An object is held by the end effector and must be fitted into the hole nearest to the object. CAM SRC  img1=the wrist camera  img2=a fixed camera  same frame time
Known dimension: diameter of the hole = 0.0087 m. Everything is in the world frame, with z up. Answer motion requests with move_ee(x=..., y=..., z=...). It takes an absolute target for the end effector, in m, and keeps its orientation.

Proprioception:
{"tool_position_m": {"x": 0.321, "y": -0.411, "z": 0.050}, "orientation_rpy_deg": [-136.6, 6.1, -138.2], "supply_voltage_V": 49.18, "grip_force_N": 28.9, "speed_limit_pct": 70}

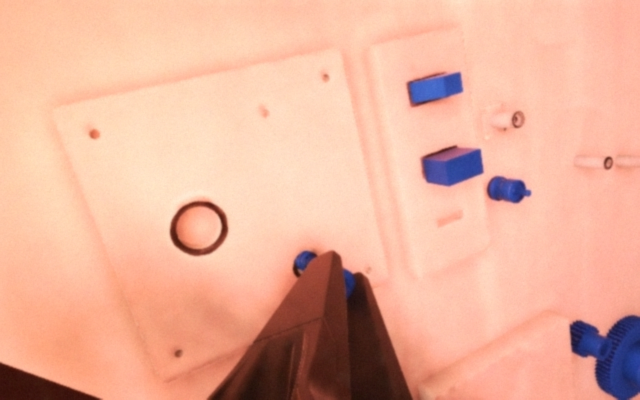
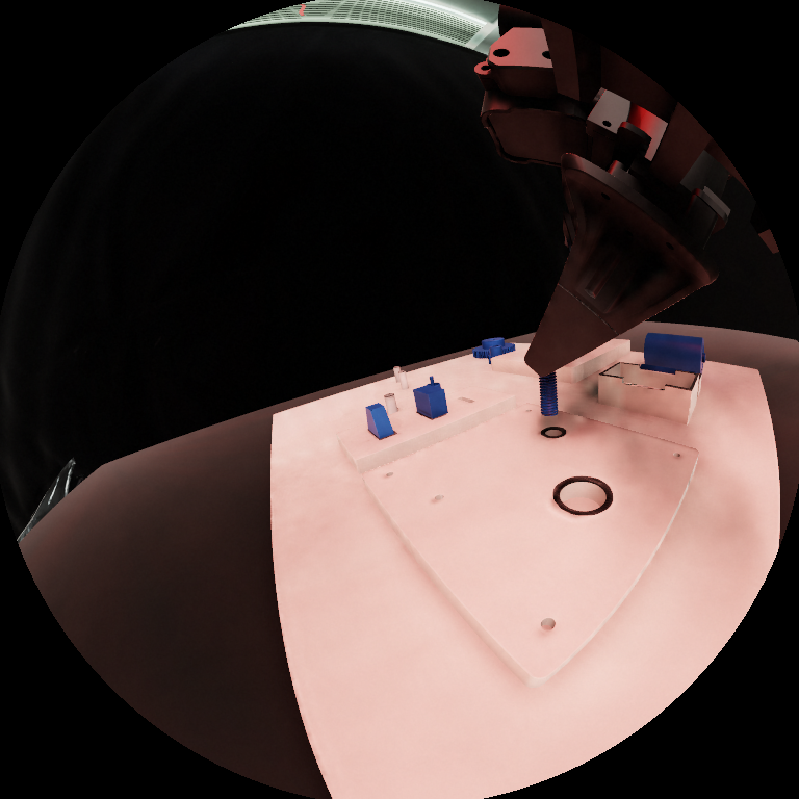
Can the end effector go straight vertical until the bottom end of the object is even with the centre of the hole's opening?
move_ee(x=0.321, y=-0.411, z=0.036)
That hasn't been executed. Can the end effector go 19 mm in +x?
move_ee(x=0.340, y=-0.411, z=0.050)
